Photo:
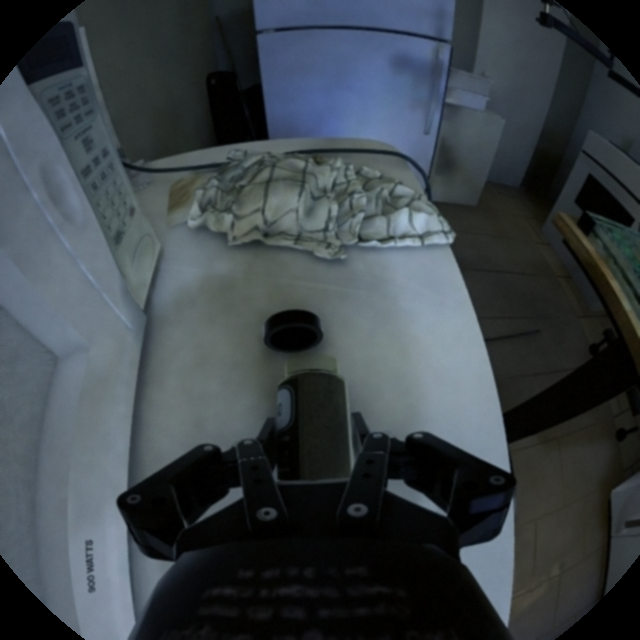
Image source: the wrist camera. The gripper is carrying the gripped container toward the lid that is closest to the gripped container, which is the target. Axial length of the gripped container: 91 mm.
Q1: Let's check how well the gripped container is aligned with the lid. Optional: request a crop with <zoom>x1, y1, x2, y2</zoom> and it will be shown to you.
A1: <zoom>150, 250, 420, 520</zoom>
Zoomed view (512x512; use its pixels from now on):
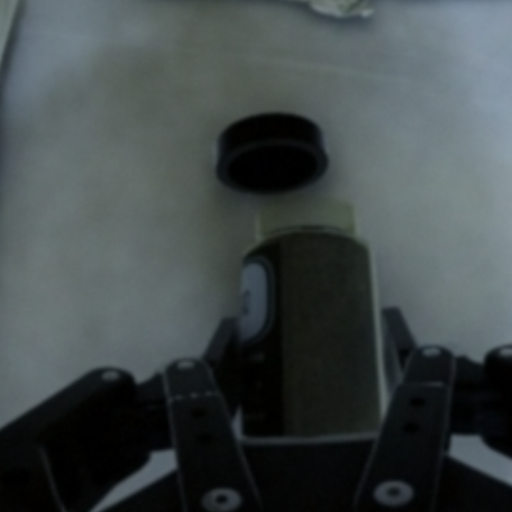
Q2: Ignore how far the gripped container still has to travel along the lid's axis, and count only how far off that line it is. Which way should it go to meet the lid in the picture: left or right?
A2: Left
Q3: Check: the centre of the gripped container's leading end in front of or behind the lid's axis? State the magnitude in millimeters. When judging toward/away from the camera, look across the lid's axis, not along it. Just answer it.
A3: in front, 10.9 mm
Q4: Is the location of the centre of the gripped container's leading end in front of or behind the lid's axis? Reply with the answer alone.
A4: in front
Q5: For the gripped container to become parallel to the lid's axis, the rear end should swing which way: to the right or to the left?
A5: right
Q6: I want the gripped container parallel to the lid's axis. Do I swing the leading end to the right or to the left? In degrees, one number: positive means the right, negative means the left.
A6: -6
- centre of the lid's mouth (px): x=272, y=169
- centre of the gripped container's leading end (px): x=307, y=217
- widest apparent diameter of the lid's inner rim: 89 px
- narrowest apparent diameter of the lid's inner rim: 44 px
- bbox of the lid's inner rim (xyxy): [227, 145, 316, 190]
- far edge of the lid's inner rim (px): x=275, y=190
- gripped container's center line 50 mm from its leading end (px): x=311, y=362
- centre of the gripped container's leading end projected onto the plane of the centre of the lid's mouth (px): x=298, y=152
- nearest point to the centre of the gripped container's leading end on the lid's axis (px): x=279, y=233
